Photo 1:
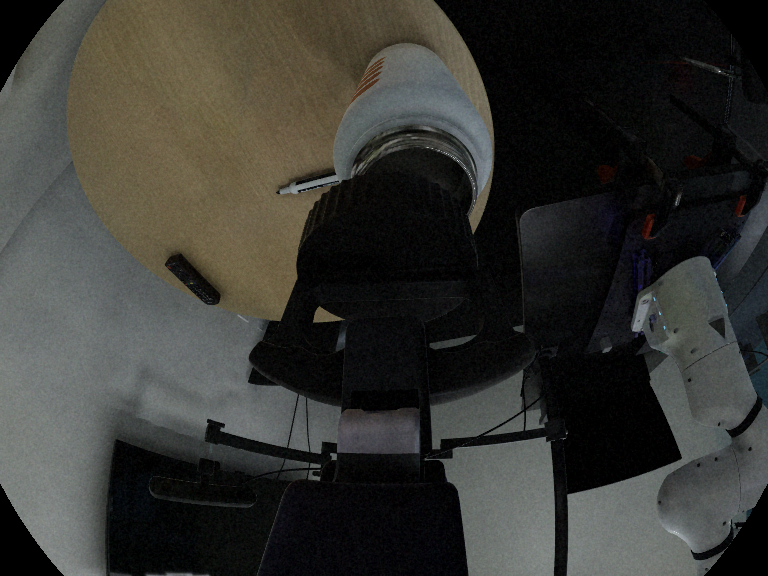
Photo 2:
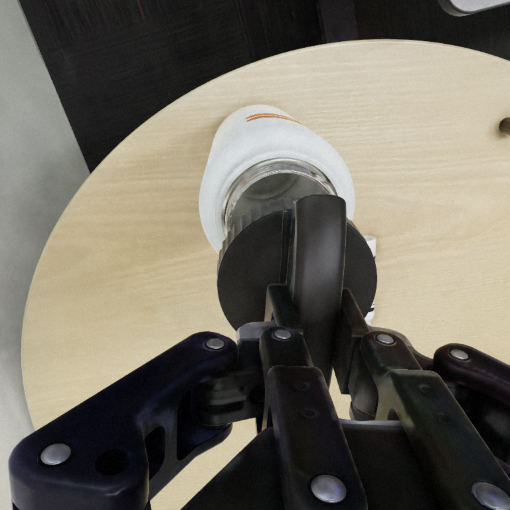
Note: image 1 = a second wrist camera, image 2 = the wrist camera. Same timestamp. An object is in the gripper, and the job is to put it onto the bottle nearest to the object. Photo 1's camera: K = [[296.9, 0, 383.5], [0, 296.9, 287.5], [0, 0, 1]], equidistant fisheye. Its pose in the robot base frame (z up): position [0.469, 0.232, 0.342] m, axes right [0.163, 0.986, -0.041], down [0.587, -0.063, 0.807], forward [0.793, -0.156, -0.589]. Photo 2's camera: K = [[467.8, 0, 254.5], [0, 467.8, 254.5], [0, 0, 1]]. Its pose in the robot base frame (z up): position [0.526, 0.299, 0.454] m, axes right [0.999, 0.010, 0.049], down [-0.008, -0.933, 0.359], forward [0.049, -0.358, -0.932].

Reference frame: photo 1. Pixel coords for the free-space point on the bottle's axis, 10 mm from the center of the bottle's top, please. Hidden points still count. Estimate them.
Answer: (416, 213)
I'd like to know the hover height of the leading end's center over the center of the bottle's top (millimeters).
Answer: 25.3 mm
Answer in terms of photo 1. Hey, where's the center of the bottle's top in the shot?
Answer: (415, 200)
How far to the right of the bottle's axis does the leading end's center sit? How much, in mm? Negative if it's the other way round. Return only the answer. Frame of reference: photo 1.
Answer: -12.2
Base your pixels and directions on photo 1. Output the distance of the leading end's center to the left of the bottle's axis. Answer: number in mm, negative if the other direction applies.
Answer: 12.2
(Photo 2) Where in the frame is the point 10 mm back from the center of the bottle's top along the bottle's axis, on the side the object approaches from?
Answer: (286, 232)
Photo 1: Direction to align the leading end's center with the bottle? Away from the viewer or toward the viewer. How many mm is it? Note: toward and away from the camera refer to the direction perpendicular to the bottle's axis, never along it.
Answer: toward, 2.9 mm
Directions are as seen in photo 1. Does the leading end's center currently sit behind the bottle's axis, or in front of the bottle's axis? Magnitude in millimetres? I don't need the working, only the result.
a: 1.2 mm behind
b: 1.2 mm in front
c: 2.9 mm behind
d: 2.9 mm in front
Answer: c
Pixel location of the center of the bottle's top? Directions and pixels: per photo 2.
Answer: (284, 226)
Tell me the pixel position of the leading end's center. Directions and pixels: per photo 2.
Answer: (292, 268)
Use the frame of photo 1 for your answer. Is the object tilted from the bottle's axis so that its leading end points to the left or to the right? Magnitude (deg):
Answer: left, 1°
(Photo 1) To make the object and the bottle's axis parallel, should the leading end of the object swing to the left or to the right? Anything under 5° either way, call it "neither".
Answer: neither
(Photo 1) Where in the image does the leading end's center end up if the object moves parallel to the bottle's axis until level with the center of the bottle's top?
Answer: (389, 205)
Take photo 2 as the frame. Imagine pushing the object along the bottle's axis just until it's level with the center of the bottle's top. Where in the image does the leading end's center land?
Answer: (286, 249)
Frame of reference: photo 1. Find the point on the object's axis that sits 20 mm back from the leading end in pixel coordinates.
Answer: (387, 280)
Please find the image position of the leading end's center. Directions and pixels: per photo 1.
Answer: (387, 242)
